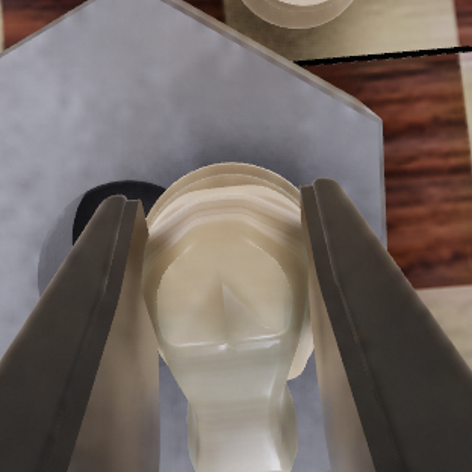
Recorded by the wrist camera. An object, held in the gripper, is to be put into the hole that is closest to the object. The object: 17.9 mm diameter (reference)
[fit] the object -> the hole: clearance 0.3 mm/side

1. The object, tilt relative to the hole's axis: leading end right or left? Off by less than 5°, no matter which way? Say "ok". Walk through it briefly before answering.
Leading end at (232, 259)
30 mm back along its center line: (231, 353)
If it were straight, that would be at (220, 342)
The difference has a component of 11.3 px right
At about 14.52 px/mm, that's 11.3 / 14.52 = 0.8 mm
Its rear end leans asin(0.8 / 30) = 2° that way, so its leading end points left
Answer: ok

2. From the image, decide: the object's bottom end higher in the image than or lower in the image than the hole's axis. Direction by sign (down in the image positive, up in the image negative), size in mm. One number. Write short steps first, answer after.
Leading end at (232, 259), hole at (128, 275)
Gap along the axis ≈ 8.7 mm
Pushed straight in, it lands at (235, 242)
Its miss has a component of 34.0 px up in the image
Scale that way ≈ 10.37 px/mm
Offset = 34.0 / 10.37 = 3.3 mm
Answer: -3.3

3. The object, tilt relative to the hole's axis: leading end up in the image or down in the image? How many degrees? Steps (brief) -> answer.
Leading end at (232, 259)
30 mm back along its center line: (231, 353)
If it were straight, that would be at (220, 342)
The difference has a component of 10.3 px down in the image
At about 15.32 px/mm, that's 10.3 / 15.32 = 0.7 mm
Its rear end leans asin(0.7 / 30) = 1° that way, so its leading end points up in the image
Answer: 1° up

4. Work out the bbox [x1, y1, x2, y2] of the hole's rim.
[37, 180, 220, 372]

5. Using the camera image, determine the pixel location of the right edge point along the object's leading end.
(328, 259)

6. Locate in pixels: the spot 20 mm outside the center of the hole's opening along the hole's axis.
(101, 324)
